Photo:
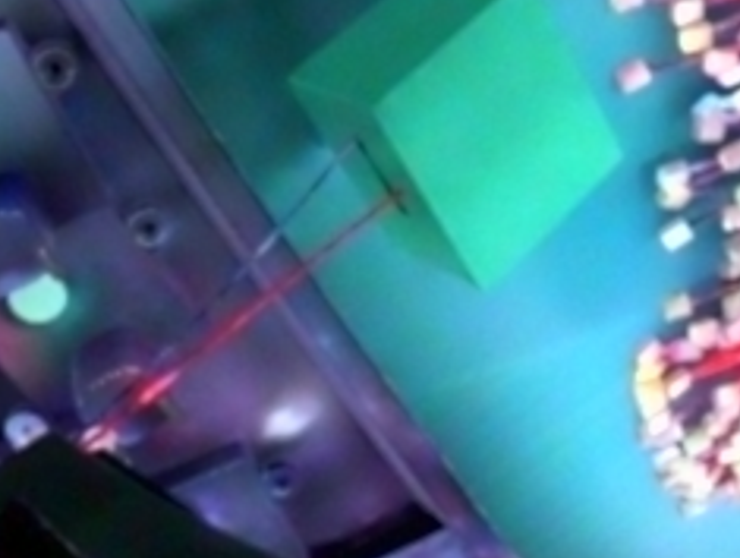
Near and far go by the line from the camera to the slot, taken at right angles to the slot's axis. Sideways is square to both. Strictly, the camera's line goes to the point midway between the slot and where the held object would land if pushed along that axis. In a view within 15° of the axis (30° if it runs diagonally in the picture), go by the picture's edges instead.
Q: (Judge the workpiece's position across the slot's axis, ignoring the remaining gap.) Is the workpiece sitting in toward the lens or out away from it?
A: in

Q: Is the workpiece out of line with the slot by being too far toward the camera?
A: Yes

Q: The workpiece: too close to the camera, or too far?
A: Too close

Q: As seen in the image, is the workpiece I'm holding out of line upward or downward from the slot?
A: upward

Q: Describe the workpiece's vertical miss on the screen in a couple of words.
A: Too far up

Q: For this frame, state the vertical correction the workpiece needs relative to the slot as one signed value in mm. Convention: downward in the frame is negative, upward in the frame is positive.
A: -1.8 mm

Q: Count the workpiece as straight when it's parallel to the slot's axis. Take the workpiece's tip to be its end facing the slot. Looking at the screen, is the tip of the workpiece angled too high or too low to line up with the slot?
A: Too high

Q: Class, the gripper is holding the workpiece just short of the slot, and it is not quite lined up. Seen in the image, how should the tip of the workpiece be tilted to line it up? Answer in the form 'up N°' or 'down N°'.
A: down 3°
